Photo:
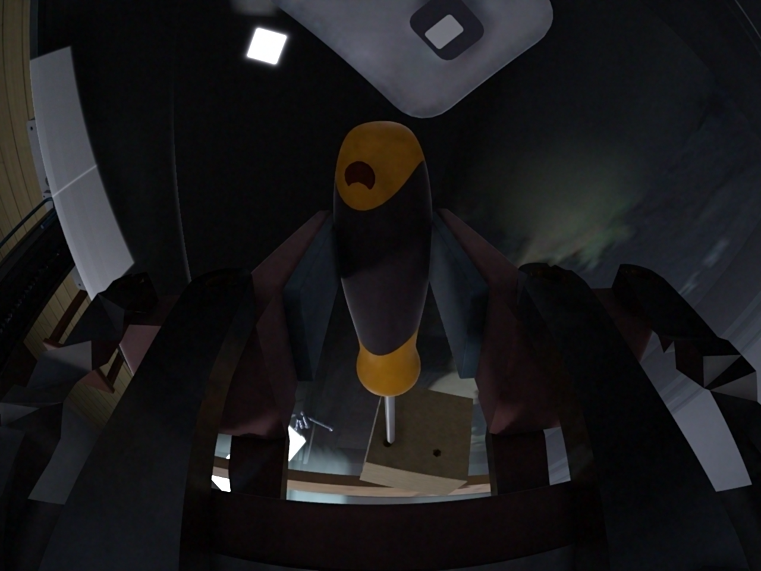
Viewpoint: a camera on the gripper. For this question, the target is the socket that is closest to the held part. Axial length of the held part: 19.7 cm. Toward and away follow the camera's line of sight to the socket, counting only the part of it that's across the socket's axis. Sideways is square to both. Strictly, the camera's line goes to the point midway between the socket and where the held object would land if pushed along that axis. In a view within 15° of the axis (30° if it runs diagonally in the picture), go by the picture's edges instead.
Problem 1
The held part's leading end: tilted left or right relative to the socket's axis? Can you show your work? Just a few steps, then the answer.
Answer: Leading end at [391, 442]
50 mm back along its center line: [390, 409]
If it were straight, that would be at [405, 412]
The difference has a component of 14.5 px left
At about 1.79 px/mm, that's 14.5 / 1.79 = 8.1 mm
Its rear end leans asin(8.1 / 50) = 9° that way, so its leading end points right
Answer: right
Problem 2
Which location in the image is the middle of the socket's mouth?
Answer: [387, 442]
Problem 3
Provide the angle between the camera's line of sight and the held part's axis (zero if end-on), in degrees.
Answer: 22
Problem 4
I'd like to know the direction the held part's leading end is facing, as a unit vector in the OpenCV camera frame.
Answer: [0.03, 0.75, 0.66]
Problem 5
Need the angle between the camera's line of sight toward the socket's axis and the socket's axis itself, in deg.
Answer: 22
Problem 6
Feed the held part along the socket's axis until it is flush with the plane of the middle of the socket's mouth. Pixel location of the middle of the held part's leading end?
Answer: [390, 443]
